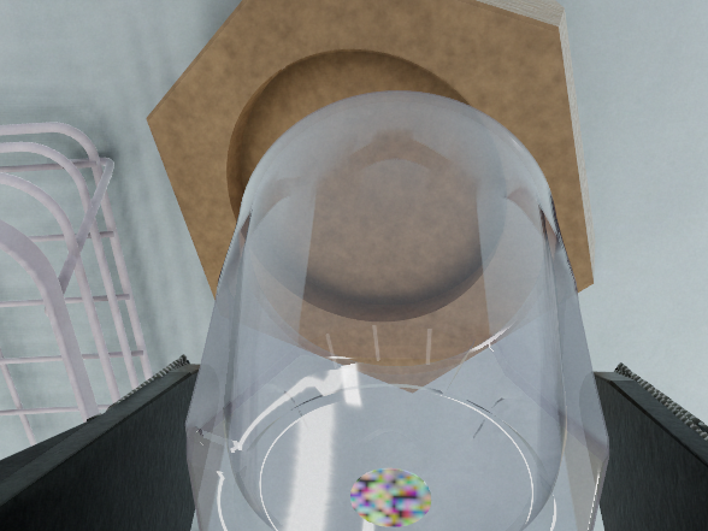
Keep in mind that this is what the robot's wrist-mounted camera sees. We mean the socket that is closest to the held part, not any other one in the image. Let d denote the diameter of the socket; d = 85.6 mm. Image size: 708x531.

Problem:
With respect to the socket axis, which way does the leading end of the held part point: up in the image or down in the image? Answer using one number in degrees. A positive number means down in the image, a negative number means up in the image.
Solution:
0
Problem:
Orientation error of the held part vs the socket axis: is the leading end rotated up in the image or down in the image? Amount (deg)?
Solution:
0 degrees
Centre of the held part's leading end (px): (395, 245)
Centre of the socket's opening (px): (358, 197)
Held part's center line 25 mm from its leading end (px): (393, 294)
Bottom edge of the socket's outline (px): (356, 319)
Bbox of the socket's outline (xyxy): [226, 49, 505, 321]
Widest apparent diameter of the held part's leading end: 316 px
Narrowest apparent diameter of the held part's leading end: 281 px
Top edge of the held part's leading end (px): (402, 89)
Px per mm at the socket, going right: 3.3
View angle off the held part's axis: 27 degrees
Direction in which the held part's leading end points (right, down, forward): [0.08, -0.50, 0.86]
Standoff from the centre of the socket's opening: 26.8 mm
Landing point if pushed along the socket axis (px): (417, 205)
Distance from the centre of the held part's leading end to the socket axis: 17.6 mm
